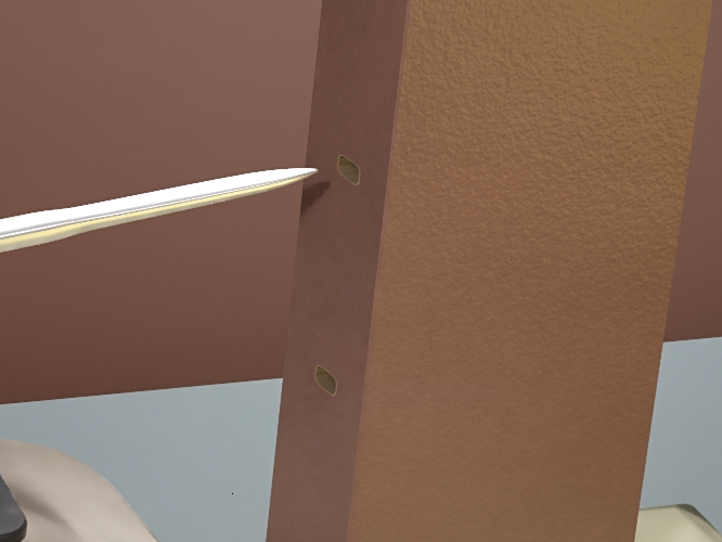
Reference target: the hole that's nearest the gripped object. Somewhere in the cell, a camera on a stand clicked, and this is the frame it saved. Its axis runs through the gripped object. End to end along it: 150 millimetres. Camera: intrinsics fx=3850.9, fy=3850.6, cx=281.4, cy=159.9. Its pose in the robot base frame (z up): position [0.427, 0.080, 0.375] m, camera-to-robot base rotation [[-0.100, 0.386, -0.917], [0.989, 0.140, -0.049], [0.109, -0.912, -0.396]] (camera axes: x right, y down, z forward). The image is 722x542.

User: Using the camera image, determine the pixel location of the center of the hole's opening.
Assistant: [348, 169]

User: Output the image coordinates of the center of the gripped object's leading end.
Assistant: [316, 170]

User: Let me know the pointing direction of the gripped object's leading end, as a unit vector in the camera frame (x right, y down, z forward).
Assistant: [0.79, -0.16, 0.59]

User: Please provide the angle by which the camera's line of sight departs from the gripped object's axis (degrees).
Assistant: 53°

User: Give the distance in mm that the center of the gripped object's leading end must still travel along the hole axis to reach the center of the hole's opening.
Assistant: 7.9 mm

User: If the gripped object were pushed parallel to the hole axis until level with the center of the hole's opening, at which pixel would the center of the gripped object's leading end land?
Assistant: [358, 164]

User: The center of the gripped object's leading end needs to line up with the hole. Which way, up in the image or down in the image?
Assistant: down

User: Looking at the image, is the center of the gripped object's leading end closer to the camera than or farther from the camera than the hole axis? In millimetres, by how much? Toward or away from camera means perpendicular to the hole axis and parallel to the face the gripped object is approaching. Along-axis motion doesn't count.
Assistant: closer, 3.3 mm

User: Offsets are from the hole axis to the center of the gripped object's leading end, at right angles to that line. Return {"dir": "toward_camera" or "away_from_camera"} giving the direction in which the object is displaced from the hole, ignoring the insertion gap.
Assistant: {"dir": "toward_camera"}

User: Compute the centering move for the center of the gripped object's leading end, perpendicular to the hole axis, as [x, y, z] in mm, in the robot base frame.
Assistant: [-2.1, -1.5, -2.1]

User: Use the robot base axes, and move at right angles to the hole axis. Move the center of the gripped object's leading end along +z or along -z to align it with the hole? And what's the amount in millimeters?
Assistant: -z, 2.1 mm

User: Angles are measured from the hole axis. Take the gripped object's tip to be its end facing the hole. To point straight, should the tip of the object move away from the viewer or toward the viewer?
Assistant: toward

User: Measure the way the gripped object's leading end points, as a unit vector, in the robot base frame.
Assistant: [-0.68, 0.73, 0.00]

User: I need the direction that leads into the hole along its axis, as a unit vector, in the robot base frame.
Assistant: [-0.58, 0.82, 0.00]

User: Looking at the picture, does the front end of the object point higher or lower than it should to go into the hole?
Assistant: higher

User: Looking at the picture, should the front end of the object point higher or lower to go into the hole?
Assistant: lower
